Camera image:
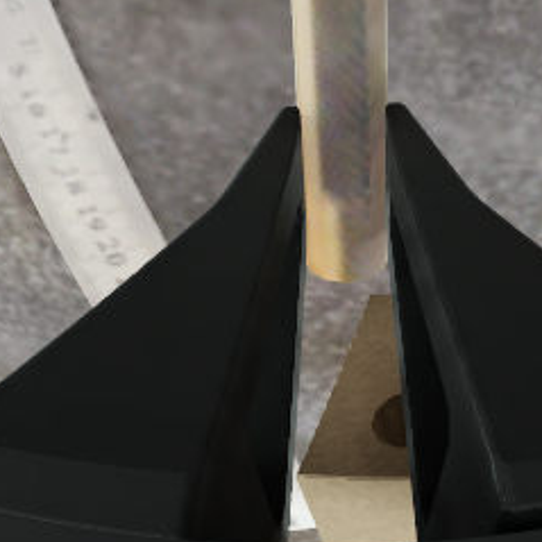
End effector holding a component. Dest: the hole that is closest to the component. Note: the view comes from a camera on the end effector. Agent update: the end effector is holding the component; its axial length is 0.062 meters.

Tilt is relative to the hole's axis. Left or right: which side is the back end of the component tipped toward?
Right
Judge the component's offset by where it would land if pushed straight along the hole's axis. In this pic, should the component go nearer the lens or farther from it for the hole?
Nearer
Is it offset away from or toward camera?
Away
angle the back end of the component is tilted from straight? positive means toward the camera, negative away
+6°
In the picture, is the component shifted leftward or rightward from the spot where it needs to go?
It's shifted leftward.
